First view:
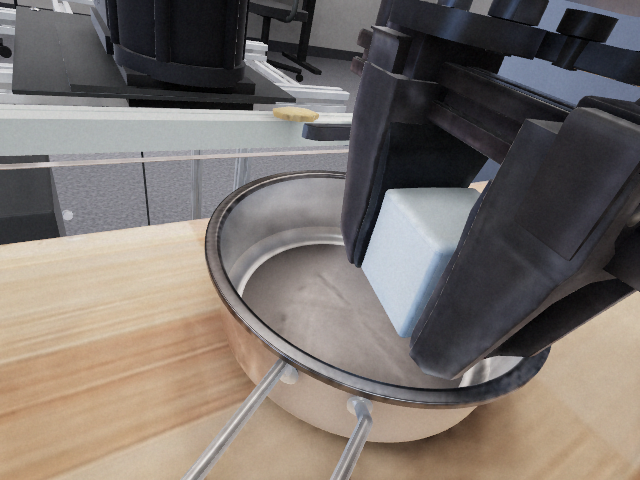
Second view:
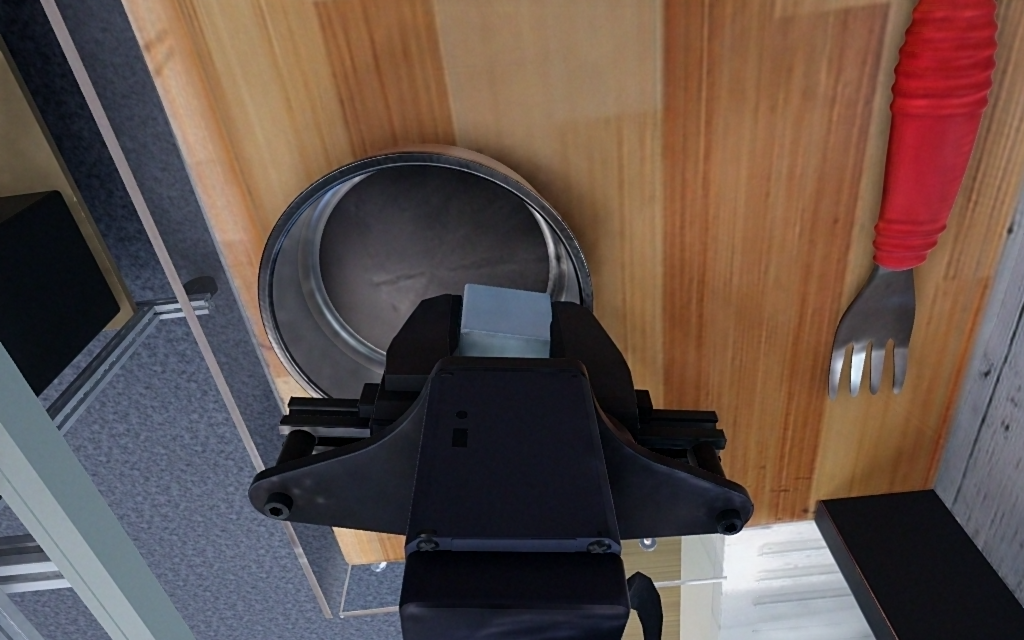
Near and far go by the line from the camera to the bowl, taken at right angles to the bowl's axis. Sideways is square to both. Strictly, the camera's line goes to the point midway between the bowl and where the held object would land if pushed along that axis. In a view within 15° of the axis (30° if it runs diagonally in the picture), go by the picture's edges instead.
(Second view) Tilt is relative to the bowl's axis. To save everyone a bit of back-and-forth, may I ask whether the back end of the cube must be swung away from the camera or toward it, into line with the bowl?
Toward

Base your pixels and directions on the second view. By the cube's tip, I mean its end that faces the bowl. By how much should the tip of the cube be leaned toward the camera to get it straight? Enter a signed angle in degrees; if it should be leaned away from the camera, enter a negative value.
-2°

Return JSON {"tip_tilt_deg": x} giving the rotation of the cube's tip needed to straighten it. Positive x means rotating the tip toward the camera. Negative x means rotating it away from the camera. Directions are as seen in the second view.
{"tip_tilt_deg": -2}

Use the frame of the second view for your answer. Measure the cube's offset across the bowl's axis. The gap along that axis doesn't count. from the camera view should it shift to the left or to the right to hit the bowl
to the left

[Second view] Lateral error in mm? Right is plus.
21 mm

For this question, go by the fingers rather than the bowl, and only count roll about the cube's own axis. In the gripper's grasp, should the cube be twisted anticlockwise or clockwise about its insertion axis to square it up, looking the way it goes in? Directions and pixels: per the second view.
Anticlockwise

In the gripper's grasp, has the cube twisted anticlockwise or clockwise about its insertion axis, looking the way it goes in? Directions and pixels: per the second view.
Clockwise

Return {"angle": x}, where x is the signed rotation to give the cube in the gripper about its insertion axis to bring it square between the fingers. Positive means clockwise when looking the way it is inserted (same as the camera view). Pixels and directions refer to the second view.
{"angle": -5}
